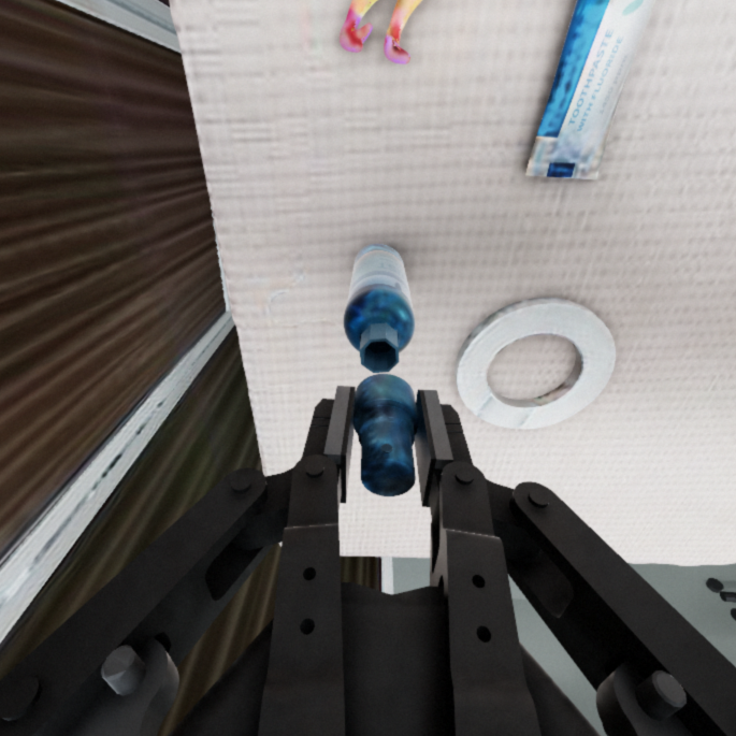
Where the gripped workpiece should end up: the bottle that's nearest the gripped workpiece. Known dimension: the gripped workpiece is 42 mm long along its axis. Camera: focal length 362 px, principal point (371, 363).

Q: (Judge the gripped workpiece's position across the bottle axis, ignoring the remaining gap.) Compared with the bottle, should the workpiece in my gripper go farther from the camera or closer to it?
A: It should go closer to the camera.

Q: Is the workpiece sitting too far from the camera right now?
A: Yes

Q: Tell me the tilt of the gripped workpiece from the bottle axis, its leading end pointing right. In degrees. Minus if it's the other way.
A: 1

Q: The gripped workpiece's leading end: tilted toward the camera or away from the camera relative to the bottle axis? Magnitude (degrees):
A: toward, 1°
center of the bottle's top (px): (379, 356)
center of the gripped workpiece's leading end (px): (384, 396)
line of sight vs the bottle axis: 30°
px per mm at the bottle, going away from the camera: 1.9
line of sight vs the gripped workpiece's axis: 38°
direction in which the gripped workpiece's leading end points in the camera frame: [0.03, -0.54, 0.84]
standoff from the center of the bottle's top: 23.9 mm
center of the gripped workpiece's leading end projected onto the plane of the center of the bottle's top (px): (384, 366)
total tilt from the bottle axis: 1°
